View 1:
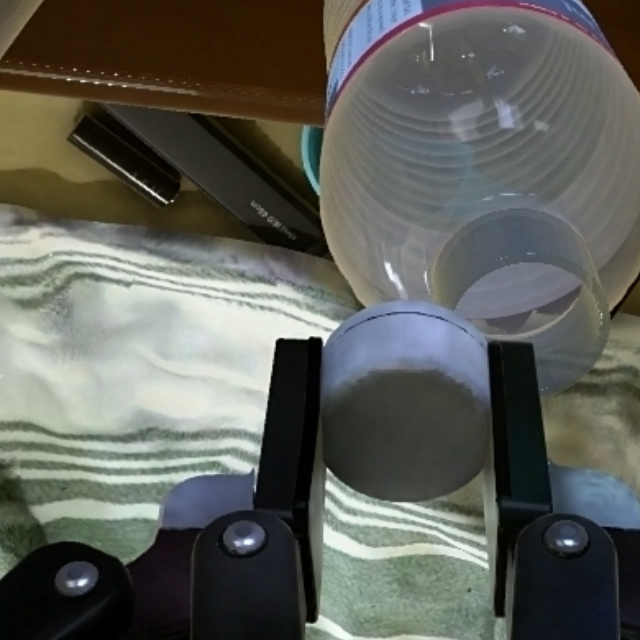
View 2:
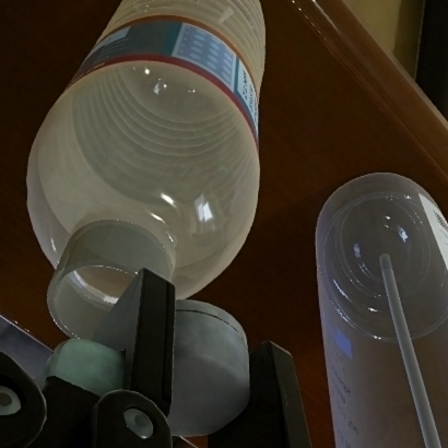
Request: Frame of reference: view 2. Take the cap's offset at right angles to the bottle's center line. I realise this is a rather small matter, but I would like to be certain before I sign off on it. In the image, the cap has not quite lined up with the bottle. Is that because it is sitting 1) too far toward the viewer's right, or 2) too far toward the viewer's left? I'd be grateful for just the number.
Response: 1
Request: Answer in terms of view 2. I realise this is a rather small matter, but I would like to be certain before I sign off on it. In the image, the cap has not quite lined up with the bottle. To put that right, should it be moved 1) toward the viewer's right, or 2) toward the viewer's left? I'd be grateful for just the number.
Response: 2
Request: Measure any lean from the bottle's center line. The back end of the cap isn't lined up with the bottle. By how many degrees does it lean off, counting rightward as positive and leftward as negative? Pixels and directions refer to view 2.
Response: +4°
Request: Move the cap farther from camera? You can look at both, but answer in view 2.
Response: No
